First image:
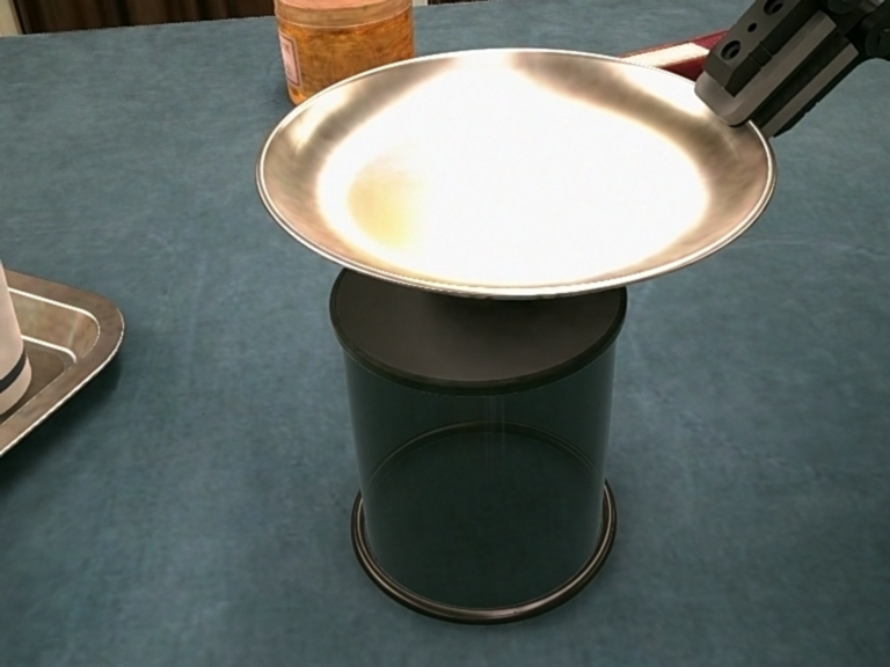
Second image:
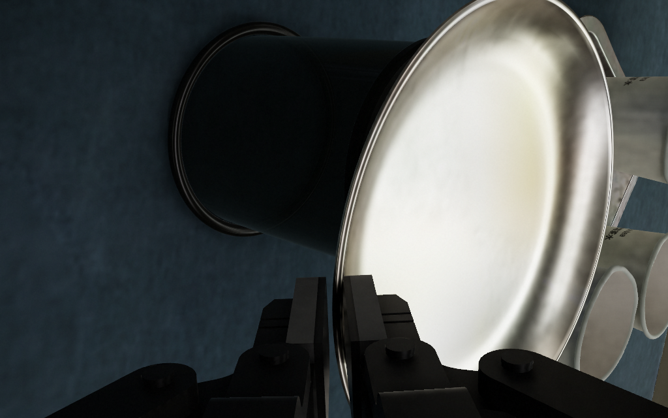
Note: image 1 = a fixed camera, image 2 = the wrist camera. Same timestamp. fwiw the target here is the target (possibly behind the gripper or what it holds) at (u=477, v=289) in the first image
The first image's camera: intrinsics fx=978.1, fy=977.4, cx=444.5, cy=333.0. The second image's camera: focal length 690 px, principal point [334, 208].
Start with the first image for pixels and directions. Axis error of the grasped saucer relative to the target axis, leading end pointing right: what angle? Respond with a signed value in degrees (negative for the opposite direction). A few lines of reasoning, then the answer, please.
Leading end at [511, 189]
10 mm back along its center line: [511, 157]
If it were straight, that would be at [511, 157]
The difference has a component of 0.4 px right
At about 3.61 px/mm, that's 0.4 / 3.61 = 0.1 mm
Its rear end leans asin(0.1 / 10) = 1° that way, so its leading end points left
Final answer: -1

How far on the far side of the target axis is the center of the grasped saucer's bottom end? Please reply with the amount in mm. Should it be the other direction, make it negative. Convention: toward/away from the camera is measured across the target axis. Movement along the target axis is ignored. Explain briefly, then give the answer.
The first image: leading end at [511, 189], target at [477, 289]
The second image: leading end at [467, 227], target at [438, 165]
Let g be the gap along the axis, d the offset away from the first image's camera, and s the offset to the right in the first image
s ≈ 10.3 mm
In the first image it looks 28.0 mm out along the axis: 0.82 g + 0.57 d - 0.01 s = 28.0
In the second image it looks 16.9 mm across the axis (down is positive): 1.0 d - 0.01 s = 16.9
Solving: g = 22.5 mm, d = 17.0 mm
Final answer: 17.0
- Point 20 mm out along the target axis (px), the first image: [475, 228]
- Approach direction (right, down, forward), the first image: [0.05, 0.79, 0.61]
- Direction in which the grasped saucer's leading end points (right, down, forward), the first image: [0.04, 0.79, 0.61]
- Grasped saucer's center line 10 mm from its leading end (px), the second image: [495, 235]
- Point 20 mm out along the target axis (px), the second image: [489, 175]
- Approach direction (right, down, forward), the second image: [-0.71, -0.21, 0.67]
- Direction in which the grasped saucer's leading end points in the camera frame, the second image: [-0.70, -0.21, 0.68]
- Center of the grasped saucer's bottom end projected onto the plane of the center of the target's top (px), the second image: [409, 212]
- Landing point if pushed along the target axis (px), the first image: [512, 255]

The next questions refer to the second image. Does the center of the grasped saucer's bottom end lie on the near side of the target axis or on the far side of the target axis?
Near side

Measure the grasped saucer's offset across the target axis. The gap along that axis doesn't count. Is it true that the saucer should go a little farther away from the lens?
Yes
